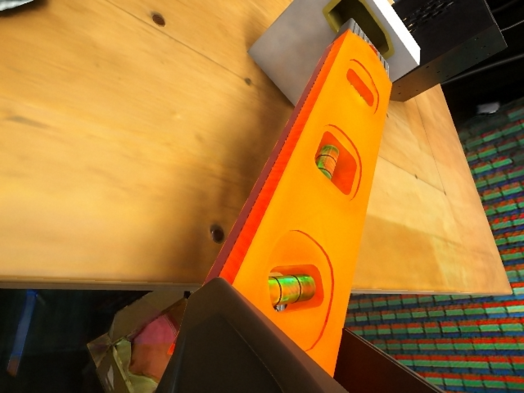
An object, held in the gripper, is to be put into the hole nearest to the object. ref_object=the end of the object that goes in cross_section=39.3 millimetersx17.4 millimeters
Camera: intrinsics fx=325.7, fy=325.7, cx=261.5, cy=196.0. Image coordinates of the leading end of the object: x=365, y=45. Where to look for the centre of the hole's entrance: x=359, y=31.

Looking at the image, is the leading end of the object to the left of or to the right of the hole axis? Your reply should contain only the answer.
Right
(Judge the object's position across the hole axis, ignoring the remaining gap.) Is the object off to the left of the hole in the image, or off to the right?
It's off to the right.
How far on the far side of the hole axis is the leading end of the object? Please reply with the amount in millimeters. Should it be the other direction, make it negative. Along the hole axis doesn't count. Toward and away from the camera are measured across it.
+4.9
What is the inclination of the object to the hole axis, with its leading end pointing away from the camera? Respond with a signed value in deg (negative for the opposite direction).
-4
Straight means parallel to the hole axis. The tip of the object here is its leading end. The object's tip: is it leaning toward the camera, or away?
toward
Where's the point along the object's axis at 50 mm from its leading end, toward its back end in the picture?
x=351, y=85
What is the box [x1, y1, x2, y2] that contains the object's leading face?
[341, 16, 389, 72]
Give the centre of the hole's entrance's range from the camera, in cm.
24.3 cm
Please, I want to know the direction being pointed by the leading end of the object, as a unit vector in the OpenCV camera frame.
[0.35, -0.71, 0.61]
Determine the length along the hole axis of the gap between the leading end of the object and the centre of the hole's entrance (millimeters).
6.0 mm
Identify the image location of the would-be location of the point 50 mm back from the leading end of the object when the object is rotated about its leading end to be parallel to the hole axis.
x=353, y=78
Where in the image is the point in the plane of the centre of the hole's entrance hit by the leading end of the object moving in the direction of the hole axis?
x=366, y=42
